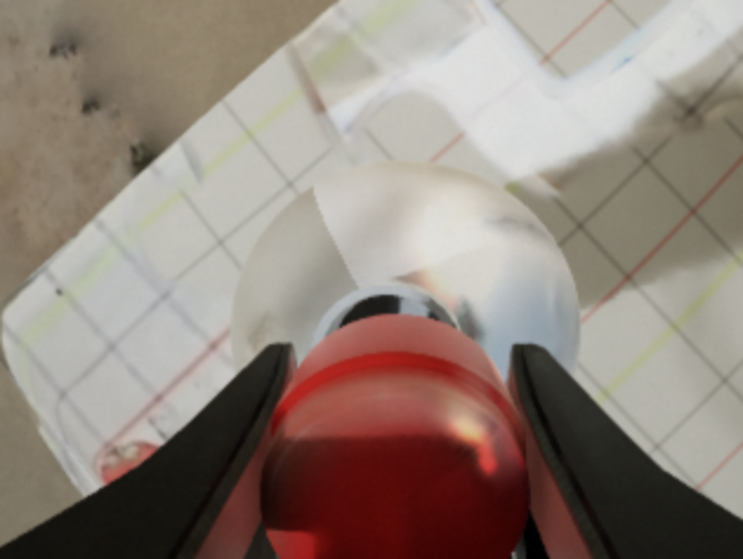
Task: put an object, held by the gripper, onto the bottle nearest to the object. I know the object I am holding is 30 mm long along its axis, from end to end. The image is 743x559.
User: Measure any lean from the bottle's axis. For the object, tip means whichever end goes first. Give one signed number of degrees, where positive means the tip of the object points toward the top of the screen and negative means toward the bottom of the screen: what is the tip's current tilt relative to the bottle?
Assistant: 7
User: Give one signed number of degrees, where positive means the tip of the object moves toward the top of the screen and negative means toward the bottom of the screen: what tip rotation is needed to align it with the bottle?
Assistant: -7
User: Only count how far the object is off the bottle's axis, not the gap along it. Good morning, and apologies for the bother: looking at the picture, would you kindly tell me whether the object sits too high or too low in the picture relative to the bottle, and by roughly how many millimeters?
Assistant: Too low, by 5.9 mm
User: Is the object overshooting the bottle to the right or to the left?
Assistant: right
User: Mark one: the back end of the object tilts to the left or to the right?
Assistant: right
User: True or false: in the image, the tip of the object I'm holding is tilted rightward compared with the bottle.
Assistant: False
